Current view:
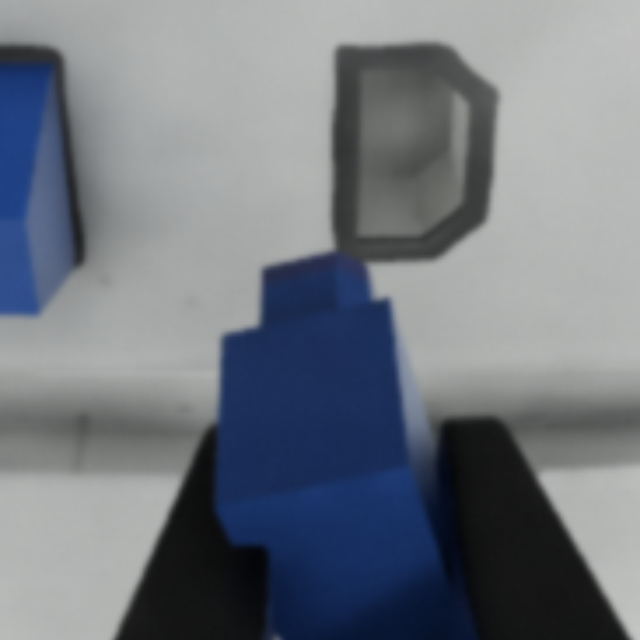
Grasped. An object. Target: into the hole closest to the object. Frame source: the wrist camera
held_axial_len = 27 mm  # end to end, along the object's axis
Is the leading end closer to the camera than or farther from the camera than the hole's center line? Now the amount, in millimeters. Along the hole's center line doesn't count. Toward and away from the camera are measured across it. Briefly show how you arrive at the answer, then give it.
Leading end at (338, 338), hole at (413, 158)
Gap along the axis ≈ 21.9 mm
Pushed straight in, it lands at (332, 192)
Its miss has a component of 25.6 px farther from the camera
Scale that way ≈ 9.21 px/mm
Offset = 25.6 / 9.21 = 2.8 mm
Answer: farther, 2.8 mm
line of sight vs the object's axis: 38°
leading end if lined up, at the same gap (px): (434, 301)
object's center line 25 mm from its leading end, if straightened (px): (350, 577)
